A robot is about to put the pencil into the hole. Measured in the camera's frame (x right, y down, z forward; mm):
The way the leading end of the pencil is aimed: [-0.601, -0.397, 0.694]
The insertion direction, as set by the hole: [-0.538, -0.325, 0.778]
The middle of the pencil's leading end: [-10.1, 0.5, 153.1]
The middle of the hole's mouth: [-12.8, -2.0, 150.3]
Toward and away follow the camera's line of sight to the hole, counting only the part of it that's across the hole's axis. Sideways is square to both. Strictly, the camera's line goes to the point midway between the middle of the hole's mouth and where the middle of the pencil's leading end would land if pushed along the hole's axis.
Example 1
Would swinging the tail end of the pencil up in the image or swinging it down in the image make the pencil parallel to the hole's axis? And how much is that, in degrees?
up, 1.2°

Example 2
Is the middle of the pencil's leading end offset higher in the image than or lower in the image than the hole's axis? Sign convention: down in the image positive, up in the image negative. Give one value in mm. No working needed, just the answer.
0.5

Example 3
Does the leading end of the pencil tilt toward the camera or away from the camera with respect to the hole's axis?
toward

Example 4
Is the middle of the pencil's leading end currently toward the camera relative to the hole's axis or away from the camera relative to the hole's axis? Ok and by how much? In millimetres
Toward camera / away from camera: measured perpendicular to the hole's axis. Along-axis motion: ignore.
away, 4.6 mm
